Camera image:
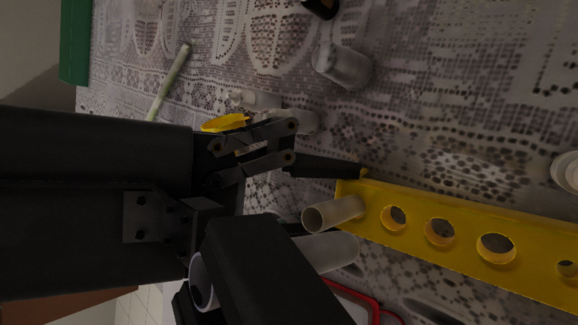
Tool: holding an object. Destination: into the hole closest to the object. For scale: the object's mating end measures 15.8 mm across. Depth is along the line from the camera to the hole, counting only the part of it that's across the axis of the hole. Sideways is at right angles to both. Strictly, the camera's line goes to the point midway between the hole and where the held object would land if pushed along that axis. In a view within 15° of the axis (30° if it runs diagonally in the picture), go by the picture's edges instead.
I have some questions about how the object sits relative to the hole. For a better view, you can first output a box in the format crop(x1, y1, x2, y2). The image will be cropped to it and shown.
crop(280, 170, 430, 320)
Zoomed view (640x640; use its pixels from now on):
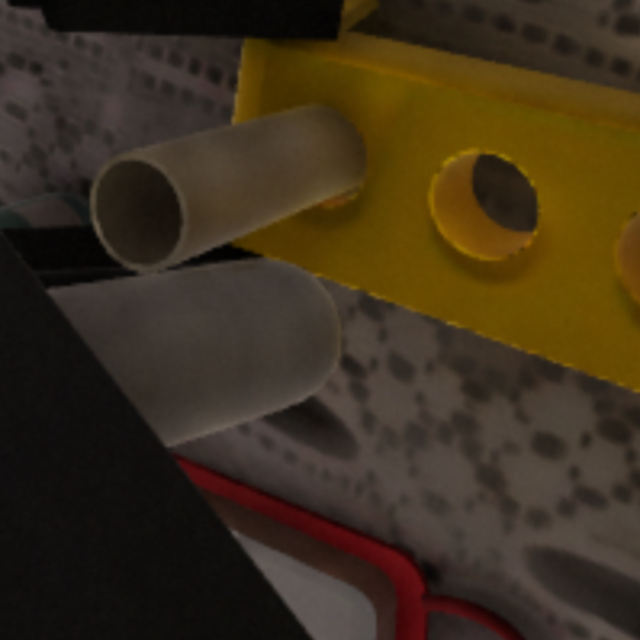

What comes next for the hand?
Tilt the object's rear end 9.3° down in the image and 3.5° closer to the camera, pivoting on its leading end. Move the object 2 mm up in the image and 2 mm closer to the camera. Then slide it straight in.
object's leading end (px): (298,324)
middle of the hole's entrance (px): (483,204)
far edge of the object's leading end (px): (258,347)
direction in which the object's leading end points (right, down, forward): [0.74, 0.07, 0.67]
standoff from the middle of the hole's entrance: 61 mm
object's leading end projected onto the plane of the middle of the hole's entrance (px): (480,219)
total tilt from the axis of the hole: 9.9°
